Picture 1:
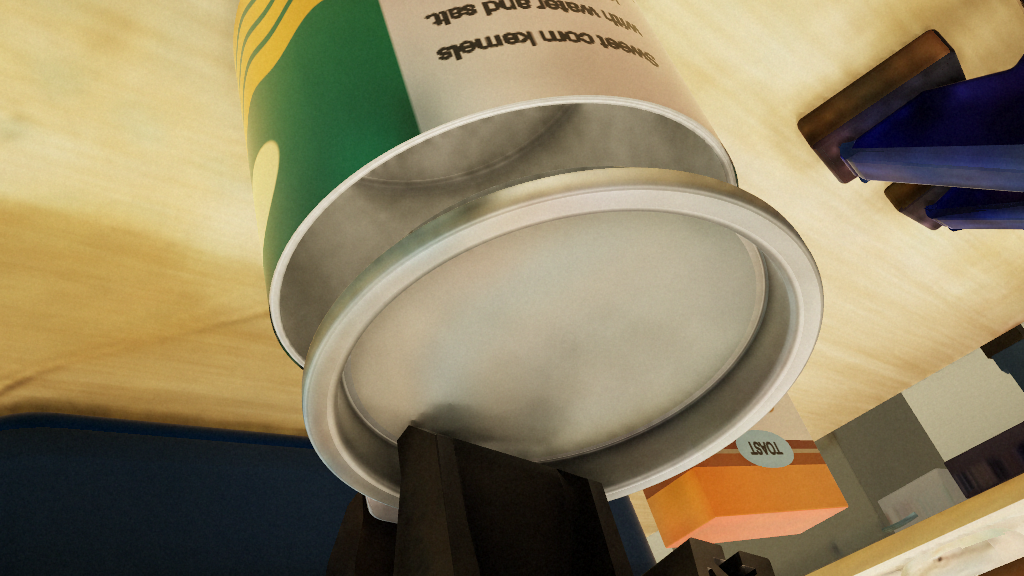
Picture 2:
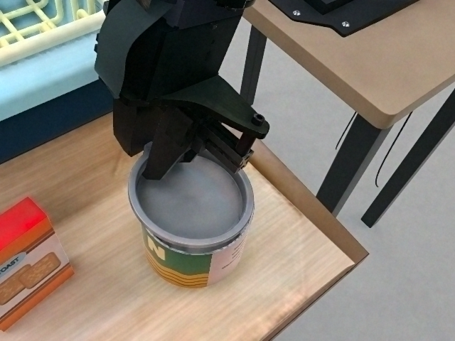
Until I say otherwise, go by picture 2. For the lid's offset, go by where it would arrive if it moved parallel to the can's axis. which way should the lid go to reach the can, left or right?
right

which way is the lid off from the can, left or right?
left

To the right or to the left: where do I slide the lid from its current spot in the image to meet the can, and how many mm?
To the right, 4.0 mm

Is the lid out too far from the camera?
No

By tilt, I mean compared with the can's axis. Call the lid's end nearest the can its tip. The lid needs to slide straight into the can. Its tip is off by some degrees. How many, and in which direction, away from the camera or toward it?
3.6 degrees, toward the camera.

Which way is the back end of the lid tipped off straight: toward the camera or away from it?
The back end is tipped away from the camera.

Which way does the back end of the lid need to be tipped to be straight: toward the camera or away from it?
The back end needs to be tipped toward the camera.

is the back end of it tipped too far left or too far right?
right

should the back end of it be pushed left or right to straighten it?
left
